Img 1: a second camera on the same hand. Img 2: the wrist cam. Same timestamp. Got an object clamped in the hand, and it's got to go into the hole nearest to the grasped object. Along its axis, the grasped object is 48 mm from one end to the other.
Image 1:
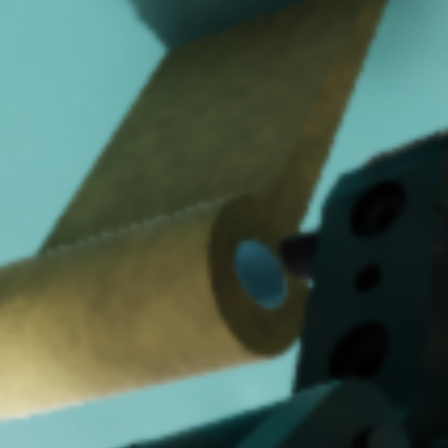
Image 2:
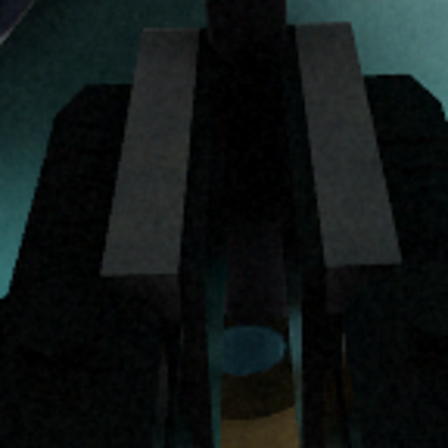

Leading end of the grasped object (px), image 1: (297, 258)
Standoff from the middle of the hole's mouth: 3.6 mm

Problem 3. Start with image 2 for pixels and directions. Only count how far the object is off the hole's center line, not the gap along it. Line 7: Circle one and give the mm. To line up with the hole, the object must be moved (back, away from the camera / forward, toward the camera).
Forward, toward the camera, 2.1 mm

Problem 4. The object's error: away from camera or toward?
Away from the camera.
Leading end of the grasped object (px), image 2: (256, 309)
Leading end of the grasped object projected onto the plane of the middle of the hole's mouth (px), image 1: (273, 265)
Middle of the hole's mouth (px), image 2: (243, 349)
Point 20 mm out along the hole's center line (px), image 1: (404, 235)
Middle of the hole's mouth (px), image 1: (260, 273)

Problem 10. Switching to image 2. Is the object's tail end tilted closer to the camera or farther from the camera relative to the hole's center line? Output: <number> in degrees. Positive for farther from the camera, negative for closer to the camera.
-3
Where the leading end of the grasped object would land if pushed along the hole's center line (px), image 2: (258, 333)

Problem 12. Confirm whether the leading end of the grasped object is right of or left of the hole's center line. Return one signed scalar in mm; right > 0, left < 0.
+1.6
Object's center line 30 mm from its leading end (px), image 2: (249, 85)
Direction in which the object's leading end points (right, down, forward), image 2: [0.00, 0.78, 0.62]

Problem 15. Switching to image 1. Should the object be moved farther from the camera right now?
No
